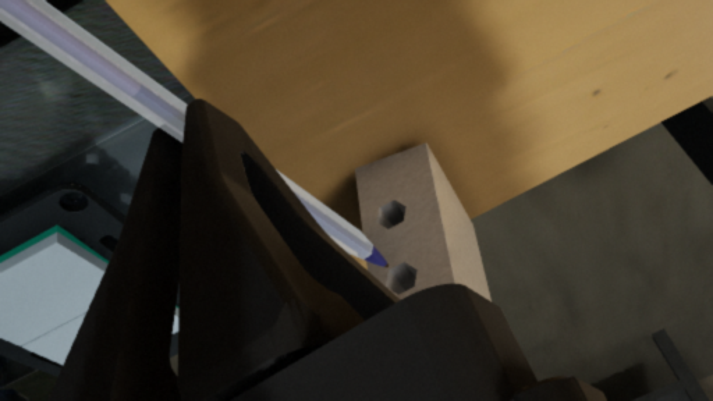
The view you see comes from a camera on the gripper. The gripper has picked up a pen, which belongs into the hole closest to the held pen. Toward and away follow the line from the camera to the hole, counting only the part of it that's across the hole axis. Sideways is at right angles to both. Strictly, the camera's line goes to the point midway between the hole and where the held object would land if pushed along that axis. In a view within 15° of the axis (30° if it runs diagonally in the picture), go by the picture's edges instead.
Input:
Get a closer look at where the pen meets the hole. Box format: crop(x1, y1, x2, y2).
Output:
crop(290, 170, 470, 350)
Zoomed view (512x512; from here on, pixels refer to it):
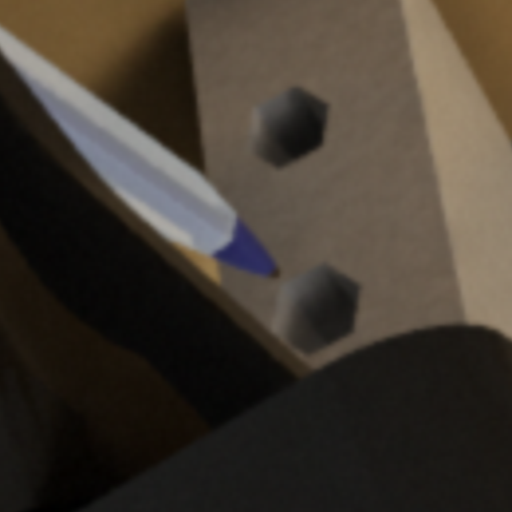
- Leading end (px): (277, 274)
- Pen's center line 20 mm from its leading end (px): (176, 203)
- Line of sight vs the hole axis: 35°
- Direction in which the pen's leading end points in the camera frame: [0.53, 0.41, 0.74]
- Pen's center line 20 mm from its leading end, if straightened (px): (201, 180)
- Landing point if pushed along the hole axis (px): (328, 337)
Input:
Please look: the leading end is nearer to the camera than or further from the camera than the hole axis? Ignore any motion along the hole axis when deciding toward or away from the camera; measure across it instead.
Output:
Nearer
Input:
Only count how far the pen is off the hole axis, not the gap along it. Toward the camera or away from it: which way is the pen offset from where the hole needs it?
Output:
Toward
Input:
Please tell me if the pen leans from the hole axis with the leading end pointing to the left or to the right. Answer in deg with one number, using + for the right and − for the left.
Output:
+10
